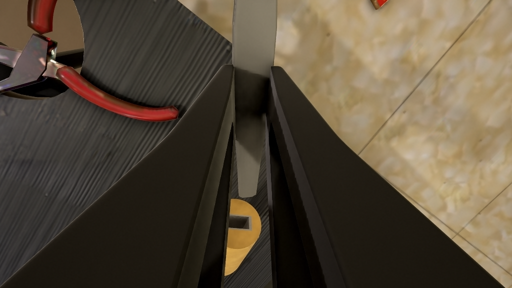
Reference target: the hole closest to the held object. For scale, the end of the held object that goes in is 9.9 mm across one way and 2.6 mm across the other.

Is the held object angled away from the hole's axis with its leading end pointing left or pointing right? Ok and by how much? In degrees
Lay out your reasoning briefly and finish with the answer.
Leading end at (247, 195)
50 mm back along its center line: (250, 104)
If it were straight, that would be at (286, 109)
The difference has a component of 34.2 px left
At about 3.22 px/mm, that's 34.2 / 3.22 = 10.6 mm
Its tail end leans asin(10.6 / 50) = 12° that way, so its leading end points right
Answer: Right, 12°
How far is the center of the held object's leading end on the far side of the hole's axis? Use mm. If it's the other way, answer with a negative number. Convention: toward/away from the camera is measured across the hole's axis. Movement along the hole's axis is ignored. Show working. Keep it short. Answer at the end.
Leading end at (247, 195), hole at (236, 221)
Gap along the axis ≈ 23.3 mm
Pushed straight in, it lands at (236, 218)
Its miss has a component of 2.9 px to the far side
Scale that way ≈ 1.75 px/mm
Offset = 2.9 / 1.75 = 1.7 mm
Answer: +1.7
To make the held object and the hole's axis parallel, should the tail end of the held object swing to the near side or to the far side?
Far side
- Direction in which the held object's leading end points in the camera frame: [-0.05, 0.72, 0.69]
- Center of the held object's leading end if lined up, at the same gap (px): (246, 198)
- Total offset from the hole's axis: 1.7 mm
